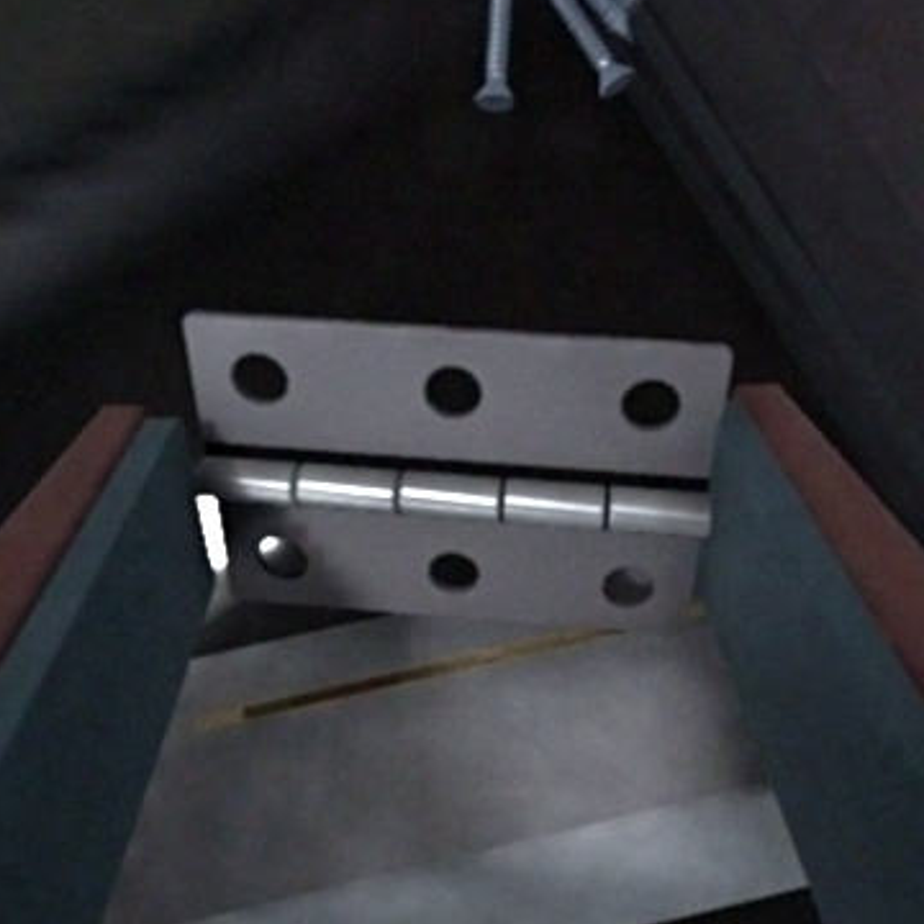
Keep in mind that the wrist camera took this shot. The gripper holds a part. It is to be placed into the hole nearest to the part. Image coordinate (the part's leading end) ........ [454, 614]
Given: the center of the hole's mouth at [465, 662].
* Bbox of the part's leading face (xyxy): [229, 592, 684, 637]
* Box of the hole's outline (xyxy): [241, 606, 685, 721]
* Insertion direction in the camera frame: [0.16, 0.84, 0.52]
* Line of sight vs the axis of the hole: 46°
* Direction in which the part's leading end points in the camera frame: [-0.03, 0.86, 0.52]
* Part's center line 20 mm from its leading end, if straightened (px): [414, 458]
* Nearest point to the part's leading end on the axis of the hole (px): [453, 618]
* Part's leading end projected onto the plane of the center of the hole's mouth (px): [466, 657]
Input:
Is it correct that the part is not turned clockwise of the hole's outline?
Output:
No
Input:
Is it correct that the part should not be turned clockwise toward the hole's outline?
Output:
Yes
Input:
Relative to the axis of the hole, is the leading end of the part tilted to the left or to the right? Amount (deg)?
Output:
11° left
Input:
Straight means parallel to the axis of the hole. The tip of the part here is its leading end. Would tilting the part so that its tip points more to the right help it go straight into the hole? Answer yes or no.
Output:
yes
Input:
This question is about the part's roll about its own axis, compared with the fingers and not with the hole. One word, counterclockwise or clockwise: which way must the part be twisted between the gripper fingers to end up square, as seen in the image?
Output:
counterclockwise
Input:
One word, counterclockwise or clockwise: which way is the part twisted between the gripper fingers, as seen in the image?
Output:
clockwise
